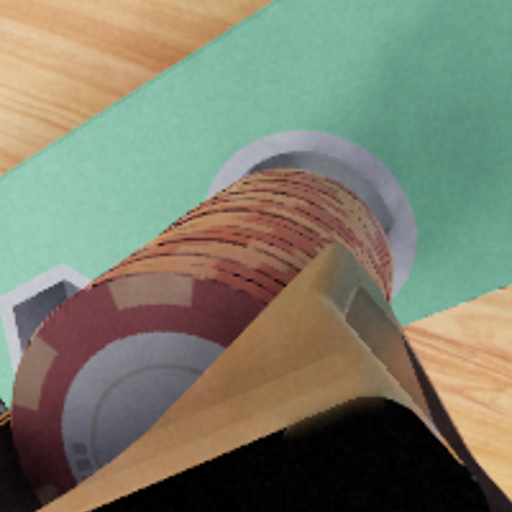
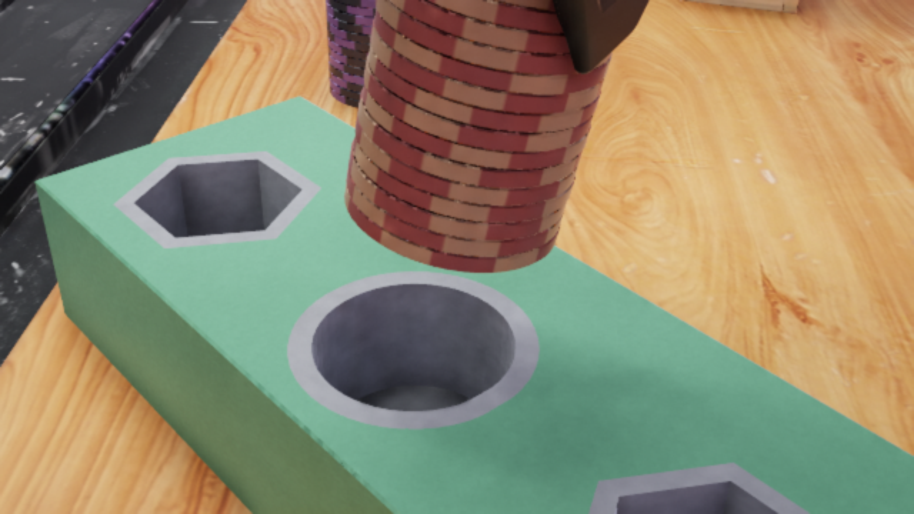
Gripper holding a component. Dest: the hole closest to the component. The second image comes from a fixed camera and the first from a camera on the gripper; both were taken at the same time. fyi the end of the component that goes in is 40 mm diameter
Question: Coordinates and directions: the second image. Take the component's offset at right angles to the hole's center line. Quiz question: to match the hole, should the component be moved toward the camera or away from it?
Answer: Away from it

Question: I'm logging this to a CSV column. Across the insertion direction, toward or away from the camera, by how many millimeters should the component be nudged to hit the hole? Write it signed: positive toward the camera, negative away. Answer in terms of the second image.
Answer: -0.7

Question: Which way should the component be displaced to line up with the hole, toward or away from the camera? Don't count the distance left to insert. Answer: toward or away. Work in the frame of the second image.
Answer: away

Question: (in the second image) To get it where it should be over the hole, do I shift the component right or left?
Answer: left

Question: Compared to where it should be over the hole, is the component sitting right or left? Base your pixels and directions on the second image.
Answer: right

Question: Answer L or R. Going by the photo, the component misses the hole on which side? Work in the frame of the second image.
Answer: R

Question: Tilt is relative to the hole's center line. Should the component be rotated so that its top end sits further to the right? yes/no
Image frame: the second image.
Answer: no

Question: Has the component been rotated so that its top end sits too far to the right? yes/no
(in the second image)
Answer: yes
